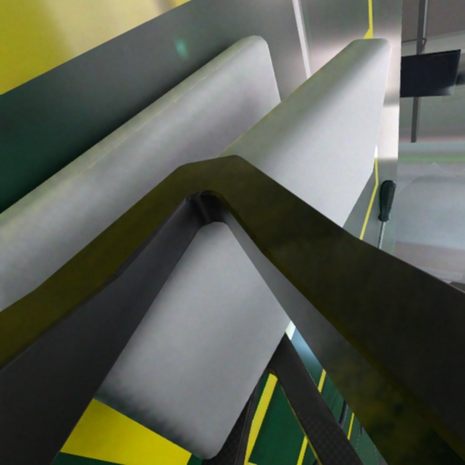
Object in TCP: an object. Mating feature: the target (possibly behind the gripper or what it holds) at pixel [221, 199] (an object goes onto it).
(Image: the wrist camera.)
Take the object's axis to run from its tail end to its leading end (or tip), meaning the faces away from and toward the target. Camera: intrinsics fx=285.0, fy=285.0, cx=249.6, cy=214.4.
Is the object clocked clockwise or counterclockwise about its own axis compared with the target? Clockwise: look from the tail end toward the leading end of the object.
Clockwise

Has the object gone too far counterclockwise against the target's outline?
No

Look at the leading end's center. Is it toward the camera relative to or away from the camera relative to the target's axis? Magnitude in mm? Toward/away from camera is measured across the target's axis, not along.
Away, 3.4 mm

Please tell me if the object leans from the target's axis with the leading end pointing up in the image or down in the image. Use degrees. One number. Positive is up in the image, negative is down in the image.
10.2

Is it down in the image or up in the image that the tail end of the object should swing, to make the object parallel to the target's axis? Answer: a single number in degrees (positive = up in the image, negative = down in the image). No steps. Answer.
10.2

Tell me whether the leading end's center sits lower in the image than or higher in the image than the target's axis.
Higher

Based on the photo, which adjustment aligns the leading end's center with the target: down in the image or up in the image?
Down
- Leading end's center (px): [275, 197]
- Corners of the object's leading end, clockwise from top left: [18, 317], [349, 40], [341, 166], [169, 422]
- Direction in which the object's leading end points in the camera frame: [-0.83, -0.27, 0.49]
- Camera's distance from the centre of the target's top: 11.8 cm

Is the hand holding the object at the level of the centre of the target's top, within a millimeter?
No
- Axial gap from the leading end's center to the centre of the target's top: 22.8 mm
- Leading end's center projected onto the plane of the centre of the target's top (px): [226, 194]
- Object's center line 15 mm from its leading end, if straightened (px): [313, 200]
